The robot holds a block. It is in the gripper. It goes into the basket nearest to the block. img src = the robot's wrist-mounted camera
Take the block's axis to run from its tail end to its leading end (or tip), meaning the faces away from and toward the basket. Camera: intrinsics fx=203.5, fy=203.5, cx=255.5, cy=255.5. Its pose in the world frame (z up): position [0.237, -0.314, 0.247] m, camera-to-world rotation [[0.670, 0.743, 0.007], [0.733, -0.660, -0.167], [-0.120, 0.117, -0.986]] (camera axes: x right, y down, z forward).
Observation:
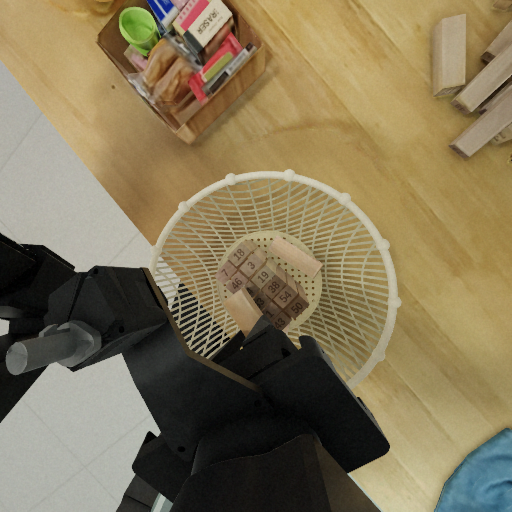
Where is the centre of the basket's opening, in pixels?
(263, 301)

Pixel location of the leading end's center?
(255, 321)

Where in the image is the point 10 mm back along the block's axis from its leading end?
(253, 325)

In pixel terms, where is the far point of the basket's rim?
(235, 405)

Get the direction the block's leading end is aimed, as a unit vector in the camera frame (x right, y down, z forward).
[0.17, 0.00, 0.98]

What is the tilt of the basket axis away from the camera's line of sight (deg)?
20°

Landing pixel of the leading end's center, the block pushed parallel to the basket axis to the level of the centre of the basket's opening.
(255, 318)

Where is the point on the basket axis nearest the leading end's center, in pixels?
(262, 304)

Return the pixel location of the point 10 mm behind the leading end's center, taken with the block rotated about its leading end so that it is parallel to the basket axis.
(253, 326)

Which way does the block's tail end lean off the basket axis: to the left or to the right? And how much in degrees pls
Left, 5°

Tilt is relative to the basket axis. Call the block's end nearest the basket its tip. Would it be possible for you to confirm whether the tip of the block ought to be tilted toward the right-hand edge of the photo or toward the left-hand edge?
It ought to be tilted toward the left-hand edge.

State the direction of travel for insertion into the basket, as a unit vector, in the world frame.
[0.00, 0.00, -1.00]

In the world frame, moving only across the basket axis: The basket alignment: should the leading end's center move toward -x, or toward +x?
-x

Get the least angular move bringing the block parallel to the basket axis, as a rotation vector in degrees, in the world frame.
[2, 7, 0]

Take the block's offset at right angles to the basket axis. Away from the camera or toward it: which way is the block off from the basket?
away

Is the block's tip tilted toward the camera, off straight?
No.

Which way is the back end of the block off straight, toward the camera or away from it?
Toward the camera, by 6°.

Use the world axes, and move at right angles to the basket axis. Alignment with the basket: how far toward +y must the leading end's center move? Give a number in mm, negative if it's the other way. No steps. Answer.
16.9

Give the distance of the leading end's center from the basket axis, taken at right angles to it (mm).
18.8 mm
